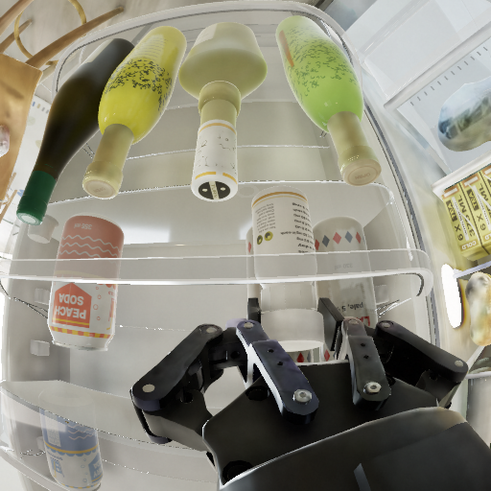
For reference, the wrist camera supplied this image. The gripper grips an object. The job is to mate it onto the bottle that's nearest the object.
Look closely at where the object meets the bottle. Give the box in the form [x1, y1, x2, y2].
[220, 250, 350, 380]
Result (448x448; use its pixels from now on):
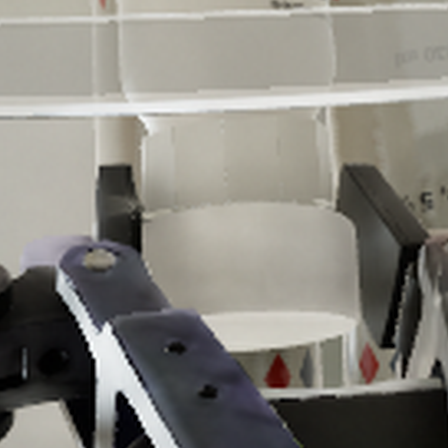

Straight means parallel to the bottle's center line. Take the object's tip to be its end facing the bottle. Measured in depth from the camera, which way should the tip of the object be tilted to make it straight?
Toward the camera

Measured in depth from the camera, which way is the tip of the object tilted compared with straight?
Away from the camera

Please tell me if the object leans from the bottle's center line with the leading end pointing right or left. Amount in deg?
0°

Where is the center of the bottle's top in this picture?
(238, 212)

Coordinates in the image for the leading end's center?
(240, 239)

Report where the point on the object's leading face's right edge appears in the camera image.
(354, 230)

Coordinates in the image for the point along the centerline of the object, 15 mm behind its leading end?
(242, 315)

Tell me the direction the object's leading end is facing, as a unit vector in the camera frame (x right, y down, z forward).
[0.03, -0.83, 0.55]

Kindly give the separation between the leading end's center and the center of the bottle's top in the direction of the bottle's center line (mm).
5.5 mm

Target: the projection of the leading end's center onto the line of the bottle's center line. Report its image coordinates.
(239, 240)

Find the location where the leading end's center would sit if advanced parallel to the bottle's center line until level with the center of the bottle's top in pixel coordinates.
(238, 210)
